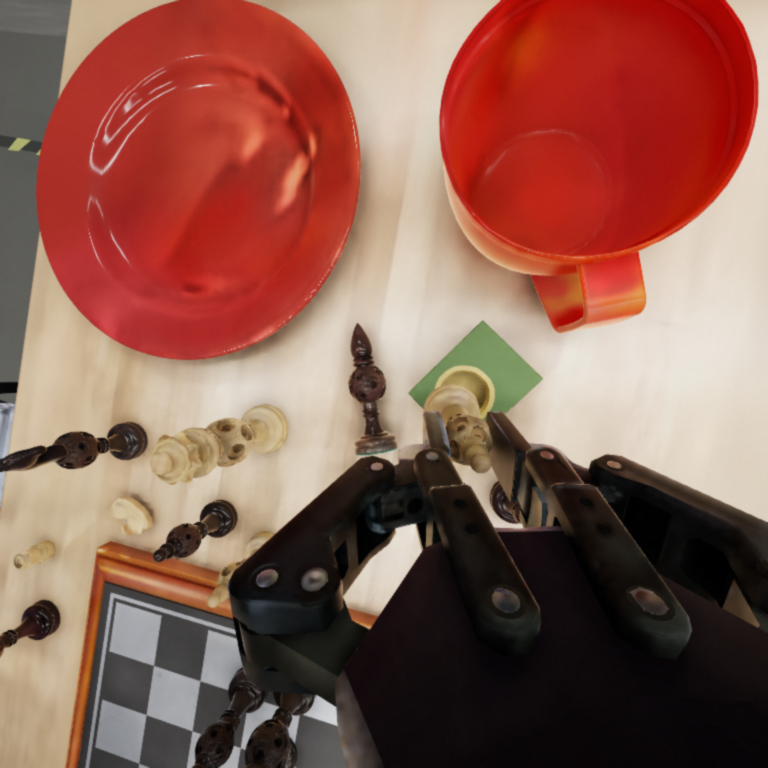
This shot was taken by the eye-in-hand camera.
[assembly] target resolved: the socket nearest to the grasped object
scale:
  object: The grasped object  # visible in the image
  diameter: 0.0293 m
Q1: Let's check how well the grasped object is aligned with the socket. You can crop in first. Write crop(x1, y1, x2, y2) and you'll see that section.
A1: crop(370, 310, 530, 470)
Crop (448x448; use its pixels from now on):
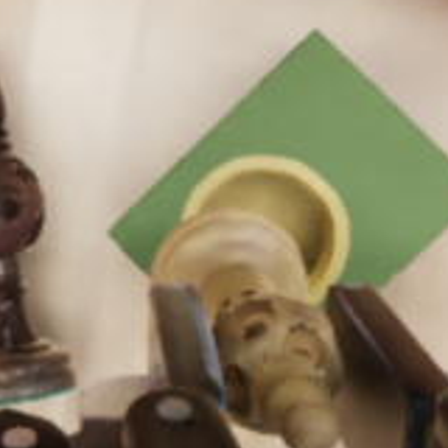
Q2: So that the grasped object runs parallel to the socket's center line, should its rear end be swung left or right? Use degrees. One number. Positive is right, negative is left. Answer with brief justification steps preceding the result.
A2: Leading end at (225, 279)
50 mm back along its center line: (284, 390)
If it were straight, that would be at (235, 310)
The difference has a component of 50.7 px right
At about 7.14 px/mm, that's 50.7 / 7.14 = 7.1 mm
Its rear end leans asin(7.1 / 50) = 8° that way, so its leading end points left
So: -8
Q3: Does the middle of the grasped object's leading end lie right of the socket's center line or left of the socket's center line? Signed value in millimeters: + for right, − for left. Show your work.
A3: Leading end at (225, 279), socket at (263, 237)
Gap along the axis ≈ 28.6 mm
Pushed straight in, it lands at (221, 268)
Its miss has a component of 42.0 px left
Scale that way ≈ 4.66 px/mm
Offset = 42.0 / 4.66 = 9.0 mm
So: -9.0
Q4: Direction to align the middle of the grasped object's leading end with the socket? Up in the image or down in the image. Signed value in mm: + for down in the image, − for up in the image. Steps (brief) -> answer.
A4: Leading end at (225, 279), socket at (263, 237)
Gap along the axis ≈ 28.6 mm
Pushed straight in, it lands at (221, 268)
Its miss has a component of 31.0 px down in the image
Scale that way ≈ 4.57 px/mm
Offset = 31.0 / 4.57 = 6.8 mm
So: -6.8
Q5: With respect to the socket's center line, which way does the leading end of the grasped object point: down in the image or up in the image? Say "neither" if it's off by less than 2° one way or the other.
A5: up
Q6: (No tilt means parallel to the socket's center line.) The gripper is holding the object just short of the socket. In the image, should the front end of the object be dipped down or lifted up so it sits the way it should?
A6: down
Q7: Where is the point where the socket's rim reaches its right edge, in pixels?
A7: (335, 238)
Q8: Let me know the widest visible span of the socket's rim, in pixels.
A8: 143
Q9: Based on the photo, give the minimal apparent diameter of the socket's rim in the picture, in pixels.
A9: 137
